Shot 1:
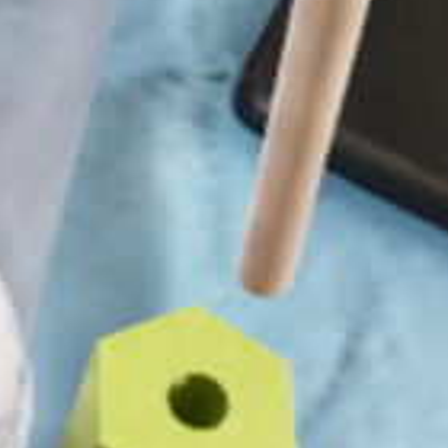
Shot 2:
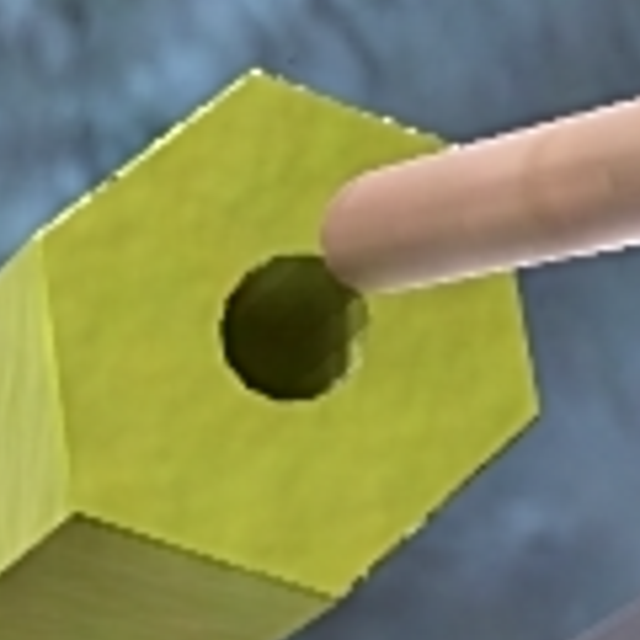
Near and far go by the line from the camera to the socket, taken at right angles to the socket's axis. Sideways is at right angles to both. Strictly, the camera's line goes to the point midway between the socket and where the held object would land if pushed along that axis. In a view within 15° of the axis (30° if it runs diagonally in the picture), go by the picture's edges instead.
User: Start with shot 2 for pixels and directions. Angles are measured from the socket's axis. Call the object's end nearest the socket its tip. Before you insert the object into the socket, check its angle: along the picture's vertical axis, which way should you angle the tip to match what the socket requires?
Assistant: Down

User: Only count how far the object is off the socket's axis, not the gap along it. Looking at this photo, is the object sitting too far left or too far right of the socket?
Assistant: It's sitting too far left.

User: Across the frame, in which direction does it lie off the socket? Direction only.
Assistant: left

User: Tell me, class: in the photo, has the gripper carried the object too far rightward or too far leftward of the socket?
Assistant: It has carried it too far leftward.

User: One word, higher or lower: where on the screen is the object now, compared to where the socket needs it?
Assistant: lower

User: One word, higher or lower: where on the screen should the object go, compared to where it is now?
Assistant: higher
